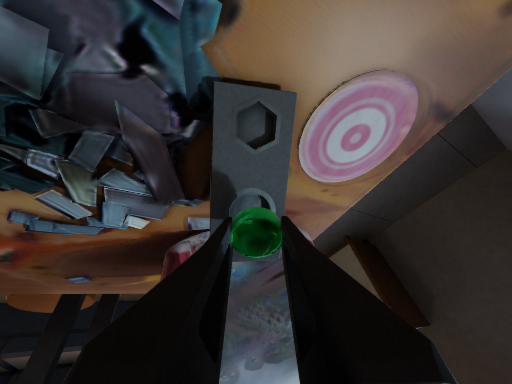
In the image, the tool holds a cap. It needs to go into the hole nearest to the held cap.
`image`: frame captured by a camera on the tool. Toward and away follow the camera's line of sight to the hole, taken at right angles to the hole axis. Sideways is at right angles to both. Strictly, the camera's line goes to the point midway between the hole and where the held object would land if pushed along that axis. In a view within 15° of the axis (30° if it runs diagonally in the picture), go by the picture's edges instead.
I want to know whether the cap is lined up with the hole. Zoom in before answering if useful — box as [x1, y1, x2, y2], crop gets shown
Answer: [200, 170, 300, 270]
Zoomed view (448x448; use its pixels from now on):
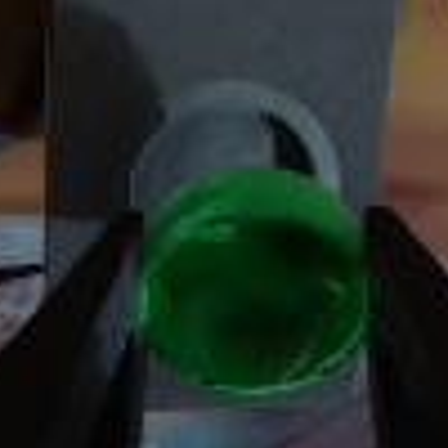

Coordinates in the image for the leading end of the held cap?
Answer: (254, 252)

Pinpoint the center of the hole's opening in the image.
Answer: (225, 196)

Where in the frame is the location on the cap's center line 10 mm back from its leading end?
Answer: (255, 304)

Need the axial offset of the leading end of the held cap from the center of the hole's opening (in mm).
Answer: 23 mm

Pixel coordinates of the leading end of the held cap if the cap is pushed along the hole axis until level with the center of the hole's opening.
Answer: (227, 197)

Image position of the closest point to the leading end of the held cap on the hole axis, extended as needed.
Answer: (251, 251)

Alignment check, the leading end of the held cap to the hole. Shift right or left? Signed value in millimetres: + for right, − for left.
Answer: 0

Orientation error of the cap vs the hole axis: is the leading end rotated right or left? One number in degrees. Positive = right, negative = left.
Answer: 16

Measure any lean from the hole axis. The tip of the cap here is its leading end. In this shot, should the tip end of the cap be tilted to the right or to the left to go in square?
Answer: It should be tilted to the left.

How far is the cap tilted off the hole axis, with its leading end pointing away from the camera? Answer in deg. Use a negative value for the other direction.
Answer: -12

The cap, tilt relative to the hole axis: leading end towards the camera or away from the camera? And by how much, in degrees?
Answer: towards, 12°
